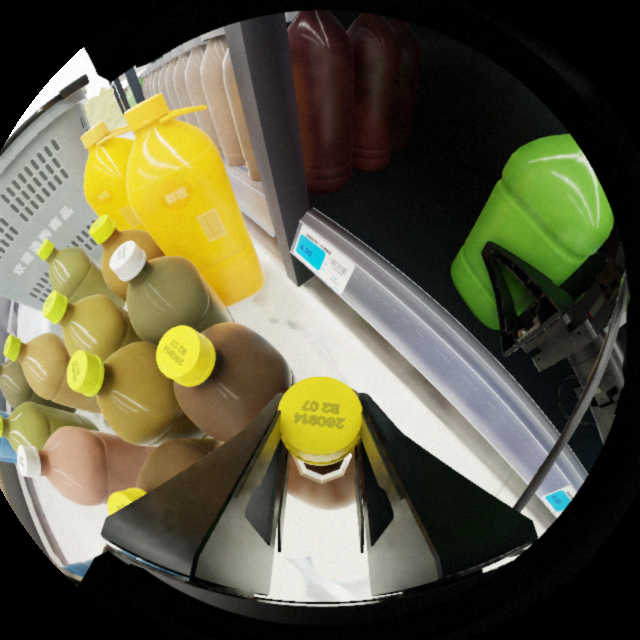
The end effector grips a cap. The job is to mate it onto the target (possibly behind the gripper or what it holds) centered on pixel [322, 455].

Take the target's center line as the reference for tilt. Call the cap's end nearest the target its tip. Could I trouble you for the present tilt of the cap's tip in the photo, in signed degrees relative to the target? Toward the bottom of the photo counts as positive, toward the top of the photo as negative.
+16°
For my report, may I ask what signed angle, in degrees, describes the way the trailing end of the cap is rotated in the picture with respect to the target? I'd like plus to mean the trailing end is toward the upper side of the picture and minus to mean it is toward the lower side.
+16°
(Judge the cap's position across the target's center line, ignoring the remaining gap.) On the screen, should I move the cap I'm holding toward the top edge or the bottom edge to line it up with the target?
bottom
